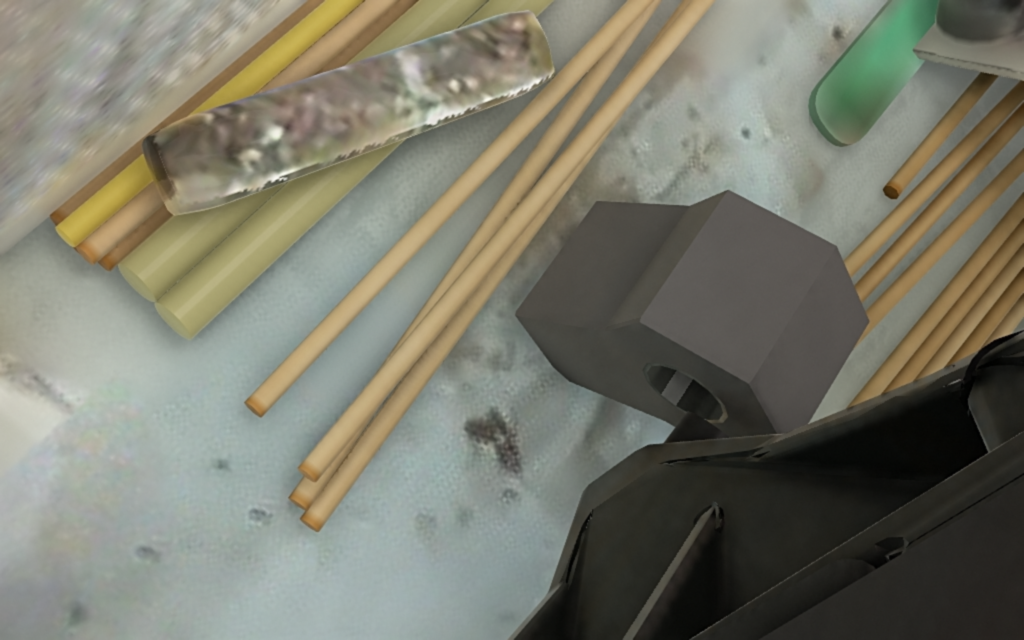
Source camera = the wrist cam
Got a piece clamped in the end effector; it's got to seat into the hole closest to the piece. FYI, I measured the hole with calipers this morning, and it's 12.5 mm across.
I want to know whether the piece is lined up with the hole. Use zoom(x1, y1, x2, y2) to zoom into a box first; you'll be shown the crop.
zoom(560, 300, 890, 630)
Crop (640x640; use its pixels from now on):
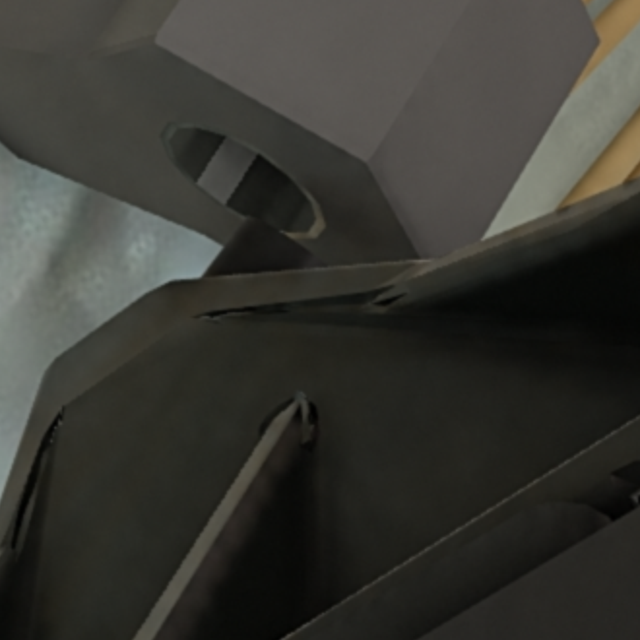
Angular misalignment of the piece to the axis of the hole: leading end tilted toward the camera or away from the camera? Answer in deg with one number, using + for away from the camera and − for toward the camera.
-12.2
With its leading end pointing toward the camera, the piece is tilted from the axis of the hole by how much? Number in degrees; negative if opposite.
12.2
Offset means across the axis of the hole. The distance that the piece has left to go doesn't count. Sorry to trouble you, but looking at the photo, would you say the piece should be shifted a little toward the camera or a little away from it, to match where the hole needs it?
away
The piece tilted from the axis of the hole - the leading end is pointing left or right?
Right
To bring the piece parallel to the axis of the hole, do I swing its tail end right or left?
Right
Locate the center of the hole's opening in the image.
[241, 180]
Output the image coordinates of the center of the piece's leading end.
[305, 261]
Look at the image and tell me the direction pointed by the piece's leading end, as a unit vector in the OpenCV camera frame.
[0.62, -0.78, 0.12]
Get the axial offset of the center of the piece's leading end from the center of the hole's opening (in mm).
4.1 mm
